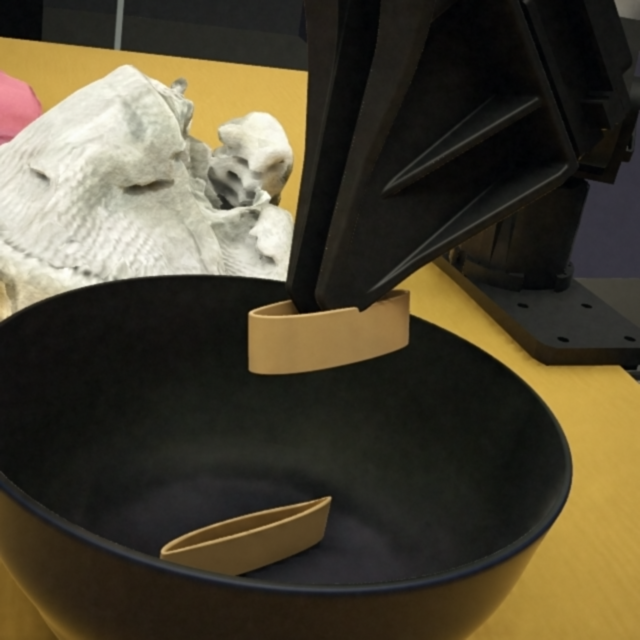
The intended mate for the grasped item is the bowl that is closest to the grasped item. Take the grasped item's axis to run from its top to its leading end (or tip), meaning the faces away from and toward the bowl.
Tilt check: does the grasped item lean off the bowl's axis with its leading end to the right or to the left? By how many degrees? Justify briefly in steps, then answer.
Leading end at (330, 357)
10 mm back along its center line: (330, 322)
If it were straight, that would be at (336, 325)
The difference has a component of 5.6 px to the left
At about 3.69 px/mm, that's 5.6 / 3.69 = 1.5 mm
Its top leans asin(1.5 / 10) = 9° that way, so its leading end points to the right
Final answer: 9 degrees right
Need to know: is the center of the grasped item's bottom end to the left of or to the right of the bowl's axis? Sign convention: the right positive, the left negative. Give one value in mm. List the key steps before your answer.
Leading end at (330, 357), bowl at (273, 392)
Gap along the axis ≈ 15.1 mm
Pushed straight in, it lands at (321, 405)
Its miss has a component of 49.8 px to the right
Scale that way ≈ 3.56 px/mm
Offset = 49.8 / 3.56 = 14.0 mm
Final answer: +14.0
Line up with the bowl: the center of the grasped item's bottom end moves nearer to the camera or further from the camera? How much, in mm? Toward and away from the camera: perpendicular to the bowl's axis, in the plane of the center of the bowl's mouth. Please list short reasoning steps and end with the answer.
Leading end at (330, 357), bowl at (273, 392)
Gap along the axis ≈ 15.1 mm
Pushed straight in, it lands at (321, 405)
Its miss has a component of 5.0 px nearer to the camera
Scale that way ≈ 1.68 px/mm
Offset = 5.0 / 1.68 = 3.0 mm
Final answer: 3.0 mm further
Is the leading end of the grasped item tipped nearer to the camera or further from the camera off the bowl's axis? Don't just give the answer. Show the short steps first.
If it were straight, the grasped item would be seen about 64° from end-on
It's seen about 74° from end-on
Its top leans 74 - 64 = 10° further from the camera, so its leading end points nearer to the camera
Final answer: nearer
